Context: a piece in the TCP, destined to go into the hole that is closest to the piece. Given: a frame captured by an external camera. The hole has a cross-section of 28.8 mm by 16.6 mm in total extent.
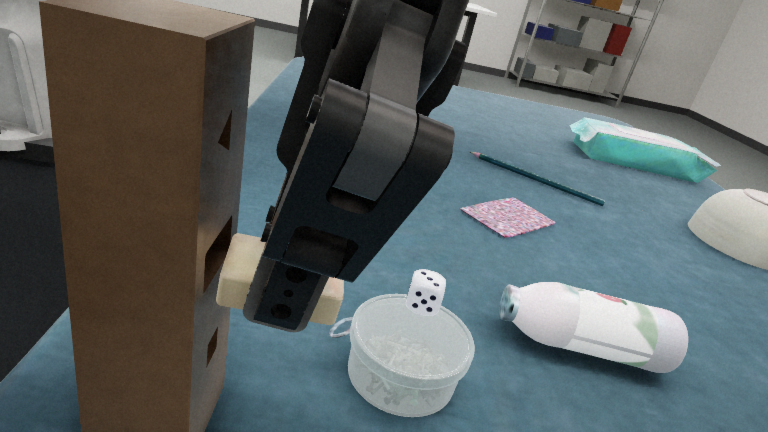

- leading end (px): (223, 266)
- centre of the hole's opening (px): (218, 252)
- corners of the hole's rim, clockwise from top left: (232, 213), (229, 251), (203, 294), (205, 253)
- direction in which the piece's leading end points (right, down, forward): [-0.96, -0.21, -0.17]
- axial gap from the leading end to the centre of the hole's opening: 2.4 mm
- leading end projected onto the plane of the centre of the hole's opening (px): (217, 264)
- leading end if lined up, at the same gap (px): (225, 253)
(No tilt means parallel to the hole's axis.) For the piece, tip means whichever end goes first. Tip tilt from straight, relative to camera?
6° toward the camera.
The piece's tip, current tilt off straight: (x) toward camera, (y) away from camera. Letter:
x
